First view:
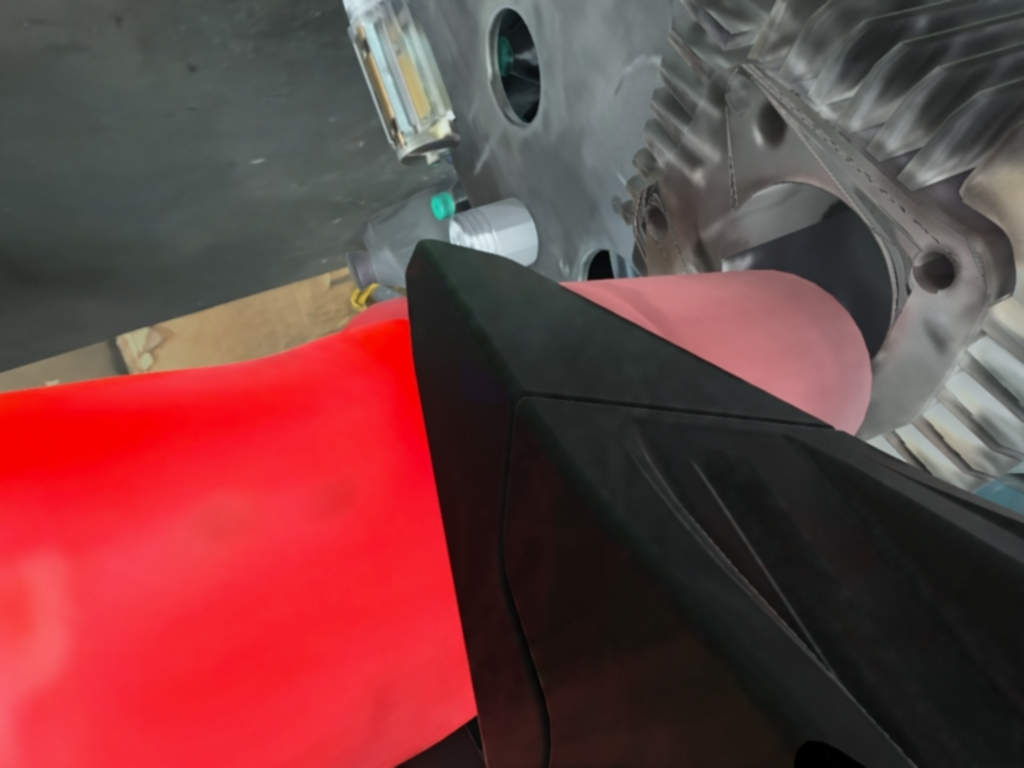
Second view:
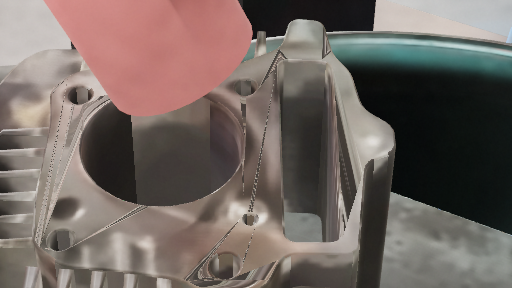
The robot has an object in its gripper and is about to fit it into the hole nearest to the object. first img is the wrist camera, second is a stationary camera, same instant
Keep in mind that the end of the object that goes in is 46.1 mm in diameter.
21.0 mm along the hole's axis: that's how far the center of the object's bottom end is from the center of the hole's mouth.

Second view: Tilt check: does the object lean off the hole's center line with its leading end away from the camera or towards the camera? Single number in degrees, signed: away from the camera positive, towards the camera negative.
-9.4
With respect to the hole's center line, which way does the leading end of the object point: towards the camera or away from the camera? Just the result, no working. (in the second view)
towards
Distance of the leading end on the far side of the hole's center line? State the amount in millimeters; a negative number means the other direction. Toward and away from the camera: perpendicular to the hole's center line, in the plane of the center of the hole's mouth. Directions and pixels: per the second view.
13.2
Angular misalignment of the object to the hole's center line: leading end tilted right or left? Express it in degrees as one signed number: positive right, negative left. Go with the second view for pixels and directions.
25.5
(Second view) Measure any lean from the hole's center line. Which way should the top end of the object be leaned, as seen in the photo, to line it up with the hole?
Right
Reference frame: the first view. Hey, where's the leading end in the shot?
(755, 375)
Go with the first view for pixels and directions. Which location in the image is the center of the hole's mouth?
(794, 287)
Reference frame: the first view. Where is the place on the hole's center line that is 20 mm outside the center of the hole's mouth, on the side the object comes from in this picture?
(729, 314)
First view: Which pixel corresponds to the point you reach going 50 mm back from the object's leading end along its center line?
(635, 421)
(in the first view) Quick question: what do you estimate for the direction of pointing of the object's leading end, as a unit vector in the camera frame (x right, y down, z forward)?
[0.67, -0.16, 0.73]
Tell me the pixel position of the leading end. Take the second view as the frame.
(181, 61)
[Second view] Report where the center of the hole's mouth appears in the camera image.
(162, 144)
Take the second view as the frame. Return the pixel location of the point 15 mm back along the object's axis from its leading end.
(156, 22)
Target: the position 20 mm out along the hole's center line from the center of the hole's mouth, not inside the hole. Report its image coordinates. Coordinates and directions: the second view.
(159, 95)
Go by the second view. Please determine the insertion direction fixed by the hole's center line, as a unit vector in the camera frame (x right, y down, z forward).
[-0.01, 0.70, 0.72]
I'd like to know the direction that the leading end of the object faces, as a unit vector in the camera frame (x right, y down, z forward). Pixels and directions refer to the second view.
[0.43, 0.71, 0.56]
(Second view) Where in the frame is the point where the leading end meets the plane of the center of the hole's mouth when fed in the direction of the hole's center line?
(182, 112)
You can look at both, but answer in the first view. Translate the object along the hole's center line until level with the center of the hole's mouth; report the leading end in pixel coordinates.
(822, 344)
